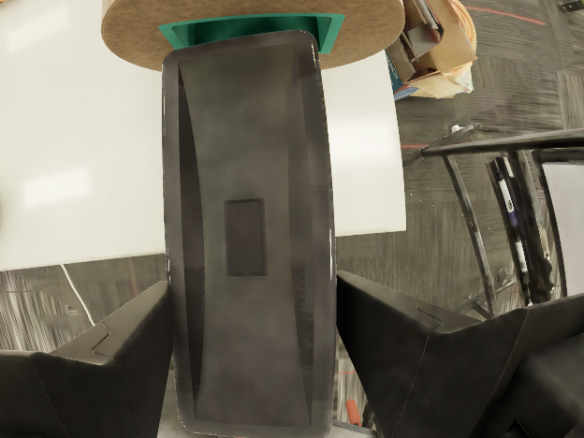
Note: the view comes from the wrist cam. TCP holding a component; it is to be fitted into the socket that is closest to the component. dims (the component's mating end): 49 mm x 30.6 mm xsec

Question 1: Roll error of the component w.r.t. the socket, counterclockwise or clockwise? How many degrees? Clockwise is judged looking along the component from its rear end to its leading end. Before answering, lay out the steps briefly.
Across its leading end, its midline runs from x=183, y=68 to x=312, y=50
Matched to the socket, that would run from x=181, y=64 to x=312, y=55
So it's rolled about 8° counterclockwise
Answer: Counterclockwise, 8°
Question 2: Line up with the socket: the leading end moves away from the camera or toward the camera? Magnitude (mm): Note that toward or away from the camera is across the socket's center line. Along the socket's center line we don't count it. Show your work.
Leading end at x=246, y=57, socket at x=254, y=37
Gap along the axis ≈ 7.1 mm
Pushed straight in, it lands at x=244, y=39
Its miss has a component of 2.0 px away from the camera
Scale that way ≈ 1.1 px/mm
Offset = 2.0 / 1.1 = 1.8 mm
Answer: Toward, 1.8 mm
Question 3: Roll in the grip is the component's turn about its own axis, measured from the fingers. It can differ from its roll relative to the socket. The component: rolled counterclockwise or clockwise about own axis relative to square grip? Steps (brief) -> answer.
Across its leading end, its midline runs from x=183, y=68 to x=312, y=50
Square in the fingers, that would run from x=179, y=60 to x=310, y=59
So it's rolled about 17° counterclockwise
Answer: Counterclockwise
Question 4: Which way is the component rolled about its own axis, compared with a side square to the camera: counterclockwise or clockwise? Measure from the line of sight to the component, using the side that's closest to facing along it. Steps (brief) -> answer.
Across its leading end, its midline runs from x=183, y=68 to x=312, y=50
Square to the camera, that would run from x=180, y=63 to x=312, y=56
So it's rolled about 10° counterclockwise
Answer: Counterclockwise
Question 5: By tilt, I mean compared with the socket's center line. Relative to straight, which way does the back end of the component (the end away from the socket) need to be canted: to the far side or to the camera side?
Far side
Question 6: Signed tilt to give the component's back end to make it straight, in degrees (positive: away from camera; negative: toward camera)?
+10°
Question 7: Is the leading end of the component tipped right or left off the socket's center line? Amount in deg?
Left, 1°
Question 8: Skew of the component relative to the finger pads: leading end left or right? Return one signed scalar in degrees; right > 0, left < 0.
1
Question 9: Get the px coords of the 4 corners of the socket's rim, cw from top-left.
x=169, y=26, x=335, y=17, x=320, y=51, x=191, y=58
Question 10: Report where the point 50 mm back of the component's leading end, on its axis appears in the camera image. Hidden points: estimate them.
x=255, y=200
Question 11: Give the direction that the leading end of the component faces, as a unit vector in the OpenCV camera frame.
[-0.05, -1.00, -0.06]
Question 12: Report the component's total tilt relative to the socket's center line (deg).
10°
